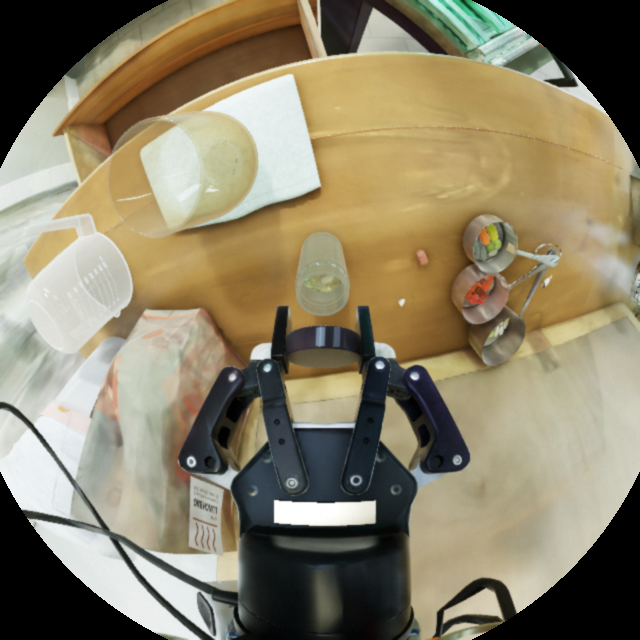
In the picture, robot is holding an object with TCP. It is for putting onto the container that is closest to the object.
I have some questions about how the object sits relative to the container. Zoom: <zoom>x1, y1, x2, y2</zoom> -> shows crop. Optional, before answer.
<zoom>240, 270, 410, 440</zoom>
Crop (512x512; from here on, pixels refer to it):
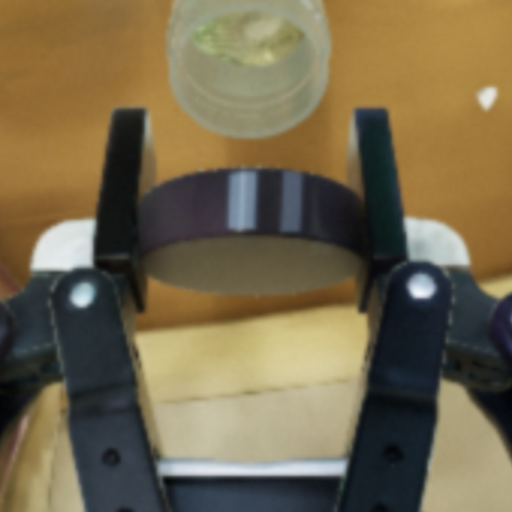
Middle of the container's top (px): (248, 74)
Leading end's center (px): (250, 210)
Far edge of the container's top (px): (249, 139)
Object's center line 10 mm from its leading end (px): (250, 259)
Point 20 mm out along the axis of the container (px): (249, 123)
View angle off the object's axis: 70°
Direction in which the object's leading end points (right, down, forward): [0.01, -0.91, 0.42]
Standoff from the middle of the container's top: 42.6 mm
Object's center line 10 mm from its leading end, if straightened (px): (251, 247)
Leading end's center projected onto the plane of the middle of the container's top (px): (249, 91)
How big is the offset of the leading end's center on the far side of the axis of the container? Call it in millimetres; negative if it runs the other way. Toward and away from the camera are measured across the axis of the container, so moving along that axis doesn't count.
4.9
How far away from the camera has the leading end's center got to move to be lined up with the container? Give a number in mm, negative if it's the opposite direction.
-4.9
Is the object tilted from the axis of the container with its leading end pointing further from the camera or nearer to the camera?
Nearer
